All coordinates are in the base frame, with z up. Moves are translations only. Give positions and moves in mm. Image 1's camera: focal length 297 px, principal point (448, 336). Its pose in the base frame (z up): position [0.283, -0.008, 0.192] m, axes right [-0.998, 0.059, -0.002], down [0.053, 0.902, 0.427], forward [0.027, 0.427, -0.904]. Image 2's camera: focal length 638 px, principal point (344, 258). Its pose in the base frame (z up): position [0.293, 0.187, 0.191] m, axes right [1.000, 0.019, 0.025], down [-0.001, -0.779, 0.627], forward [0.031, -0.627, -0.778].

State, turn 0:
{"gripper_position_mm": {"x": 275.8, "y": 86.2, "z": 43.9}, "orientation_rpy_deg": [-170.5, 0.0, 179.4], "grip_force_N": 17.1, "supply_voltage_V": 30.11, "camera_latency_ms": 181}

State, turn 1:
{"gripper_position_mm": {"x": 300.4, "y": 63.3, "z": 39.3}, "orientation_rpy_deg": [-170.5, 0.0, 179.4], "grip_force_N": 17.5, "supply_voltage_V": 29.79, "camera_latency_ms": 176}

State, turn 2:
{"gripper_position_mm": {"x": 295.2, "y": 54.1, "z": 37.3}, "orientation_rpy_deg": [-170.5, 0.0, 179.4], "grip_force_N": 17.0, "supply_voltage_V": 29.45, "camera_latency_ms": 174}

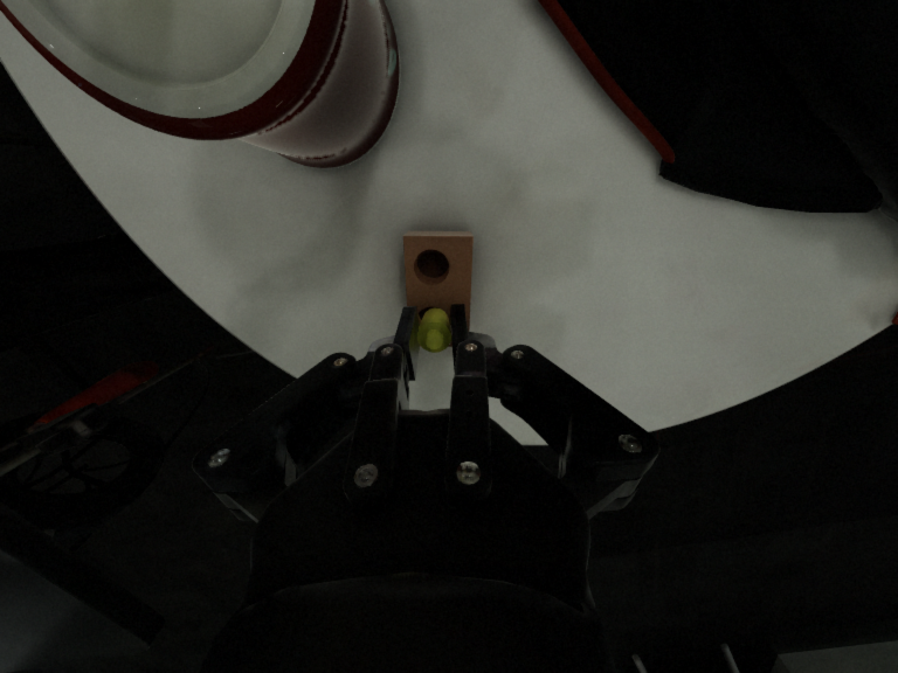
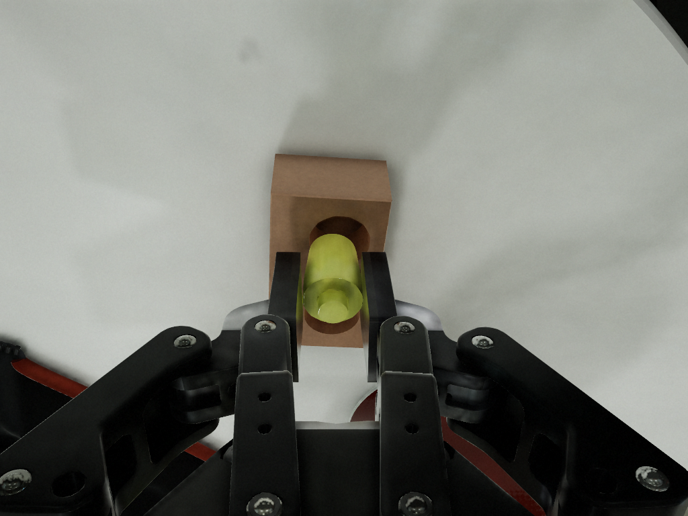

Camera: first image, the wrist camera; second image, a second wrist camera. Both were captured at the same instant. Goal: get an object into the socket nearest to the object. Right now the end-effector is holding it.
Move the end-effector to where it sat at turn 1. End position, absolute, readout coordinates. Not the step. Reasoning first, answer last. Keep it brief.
Now at {"x": 295.2, "y": 54.1, "z": 37.3}
Move by {"x": 5.2, "y": 9.2, "z": 2.0}
x: 295.2 + 5.2 = 300.4
y: 54.1 + 9.2 = 63.3
z: 37.3 + 2.0 = 39.3
Answer: {"x": 300.4, "y": 63.3, "z": 39.3}

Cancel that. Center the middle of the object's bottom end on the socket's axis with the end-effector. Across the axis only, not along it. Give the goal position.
{"x": 297.5, "y": 56.6, "z": 37.3}
